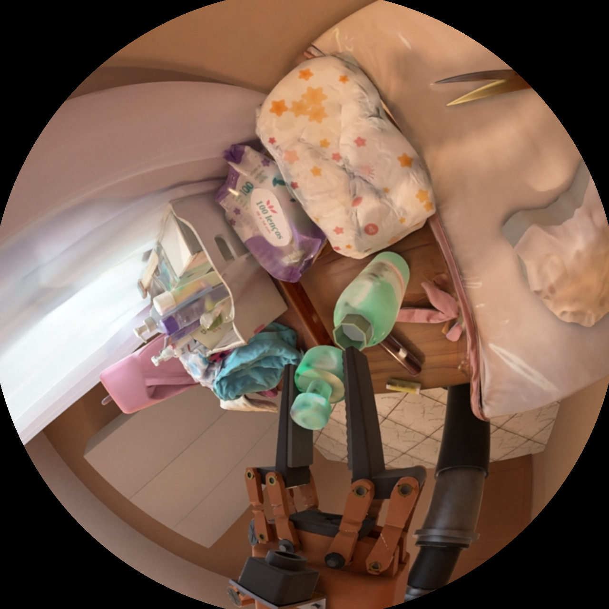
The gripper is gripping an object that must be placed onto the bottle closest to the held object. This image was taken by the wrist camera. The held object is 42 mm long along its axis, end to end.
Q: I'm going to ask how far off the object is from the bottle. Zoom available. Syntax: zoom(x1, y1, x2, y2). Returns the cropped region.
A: zoom(220, 280, 410, 470)
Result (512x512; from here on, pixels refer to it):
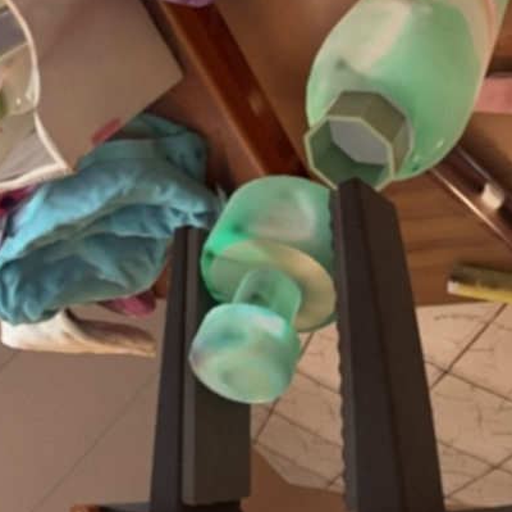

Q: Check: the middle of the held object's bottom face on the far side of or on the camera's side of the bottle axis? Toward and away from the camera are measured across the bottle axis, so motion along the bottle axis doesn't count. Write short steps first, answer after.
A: Leading end at [293, 233], bottle at [348, 156]
Gap along the axis ≈ 35.3 mm
Pushed straight on, it lands at [349, 150]
Its miss has a component of 5.8 px towards the camera
Scale that way ≈ 2.74 px/mm
Offset = 5.8 / 2.74 = 2.1 mm
=> camera's side

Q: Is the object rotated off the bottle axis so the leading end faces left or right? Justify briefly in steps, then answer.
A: Leading end at [293, 233]
30 mm back along its center line: [255, 331]
If it were straight, that would be at [226, 325]
The difference has a component of 26.2 px right
At about 5.02 px/mm, that's 26.2 / 5.02 = 5.2 mm
Its back end leans asin(5.2 / 30) = 10° that way, so its leading end points left
=> left

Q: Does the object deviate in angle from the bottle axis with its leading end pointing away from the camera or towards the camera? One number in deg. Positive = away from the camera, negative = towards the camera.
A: 7
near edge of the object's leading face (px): [324, 185]
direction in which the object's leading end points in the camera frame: [0.33, -0.43, 0.84]
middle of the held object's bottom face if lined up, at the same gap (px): [292, 239]
